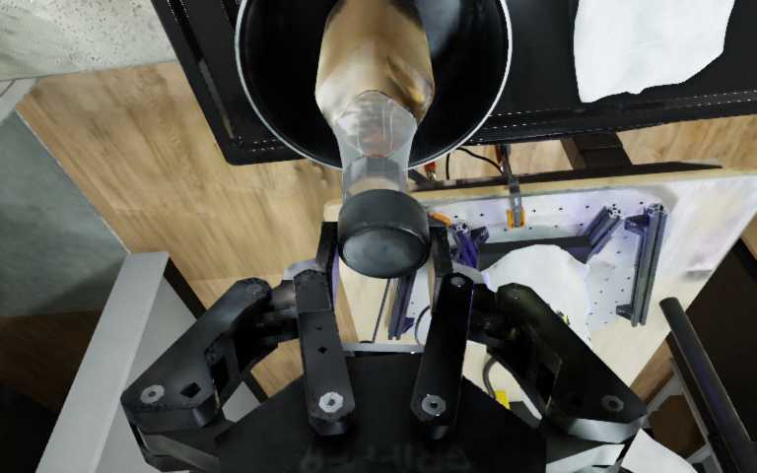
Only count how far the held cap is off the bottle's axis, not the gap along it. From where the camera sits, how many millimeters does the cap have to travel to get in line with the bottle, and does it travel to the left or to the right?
3.9 mm, to the left
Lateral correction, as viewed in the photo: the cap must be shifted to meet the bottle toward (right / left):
Left
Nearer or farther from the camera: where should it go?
farther
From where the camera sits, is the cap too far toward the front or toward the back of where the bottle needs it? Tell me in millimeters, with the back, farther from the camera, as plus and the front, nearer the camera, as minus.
-20.1 mm
